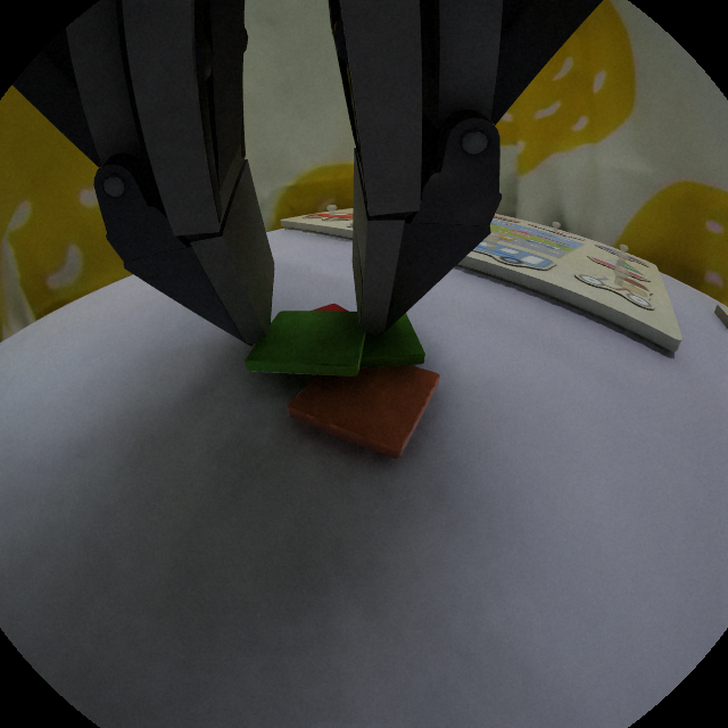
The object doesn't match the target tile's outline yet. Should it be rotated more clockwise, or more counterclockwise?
It should be rotated more counterclockwise.
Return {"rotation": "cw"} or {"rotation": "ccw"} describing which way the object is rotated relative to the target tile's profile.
{"rotation": "cw"}
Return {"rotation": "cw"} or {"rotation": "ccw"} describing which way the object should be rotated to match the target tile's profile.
{"rotation": "ccw"}
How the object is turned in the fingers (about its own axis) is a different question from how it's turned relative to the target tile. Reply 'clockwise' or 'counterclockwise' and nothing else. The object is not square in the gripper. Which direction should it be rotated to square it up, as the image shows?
counterclockwise
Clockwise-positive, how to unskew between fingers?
-11.4°
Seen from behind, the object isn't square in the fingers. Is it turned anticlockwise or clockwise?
clockwise
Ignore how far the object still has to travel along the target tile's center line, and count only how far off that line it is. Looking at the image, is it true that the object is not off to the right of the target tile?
Yes
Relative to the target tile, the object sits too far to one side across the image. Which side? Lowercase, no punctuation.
left
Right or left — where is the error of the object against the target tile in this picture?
Left
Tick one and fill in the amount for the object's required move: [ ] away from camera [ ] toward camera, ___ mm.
Away from camera, 5 mm
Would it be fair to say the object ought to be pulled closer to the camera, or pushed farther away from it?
pushed
